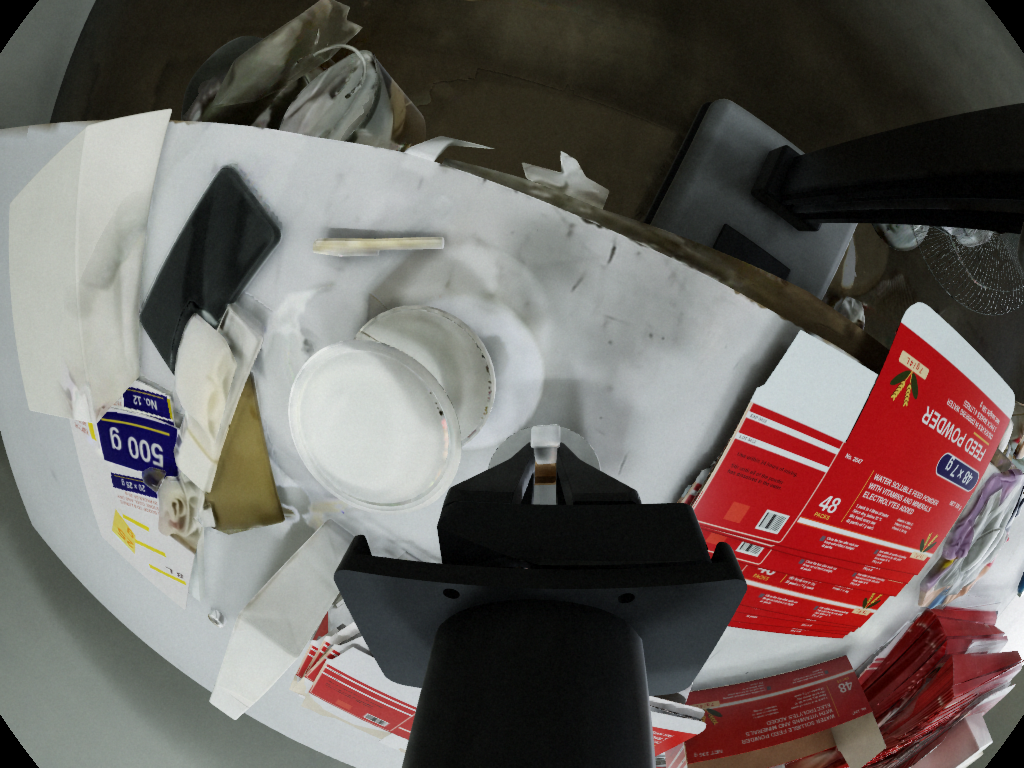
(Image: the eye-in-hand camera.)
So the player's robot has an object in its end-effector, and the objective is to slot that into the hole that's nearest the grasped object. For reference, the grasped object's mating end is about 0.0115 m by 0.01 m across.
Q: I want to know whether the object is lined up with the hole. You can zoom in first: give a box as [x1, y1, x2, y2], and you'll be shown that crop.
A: [490, 410, 610, 530]
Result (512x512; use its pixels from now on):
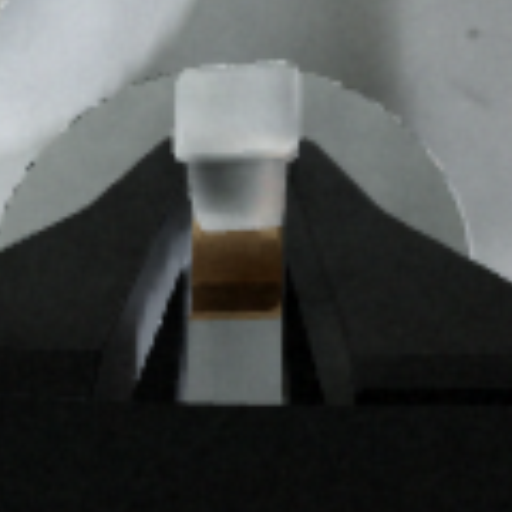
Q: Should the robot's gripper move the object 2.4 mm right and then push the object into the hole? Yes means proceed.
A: No. That move goes the wrong way. Swing the object's tail end 9.2° away from the camera, pivoting on its leading end. Shift the object 2.4 mm left. Then guide it straight in.
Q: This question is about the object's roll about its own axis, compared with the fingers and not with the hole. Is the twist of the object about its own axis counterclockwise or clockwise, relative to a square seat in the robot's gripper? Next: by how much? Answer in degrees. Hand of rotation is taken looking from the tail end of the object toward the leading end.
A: counterclockwise, 0.9°
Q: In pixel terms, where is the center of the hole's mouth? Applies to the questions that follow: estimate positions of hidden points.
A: (229, 269)
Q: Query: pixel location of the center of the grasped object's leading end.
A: (240, 193)
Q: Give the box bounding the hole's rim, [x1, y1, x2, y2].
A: [173, 226, 283, 313]
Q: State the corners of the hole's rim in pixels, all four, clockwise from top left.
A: (176, 227), (283, 226), (282, 312), (173, 313)
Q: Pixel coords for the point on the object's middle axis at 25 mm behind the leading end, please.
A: (232, 113)
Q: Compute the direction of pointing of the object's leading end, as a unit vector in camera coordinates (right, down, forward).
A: [0.11, 0.47, 0.88]
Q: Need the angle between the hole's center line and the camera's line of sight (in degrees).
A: 25.3°
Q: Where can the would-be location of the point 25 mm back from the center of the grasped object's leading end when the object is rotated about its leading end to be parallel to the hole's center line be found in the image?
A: (227, 77)
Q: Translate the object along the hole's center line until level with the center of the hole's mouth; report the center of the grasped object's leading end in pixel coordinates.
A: (248, 264)
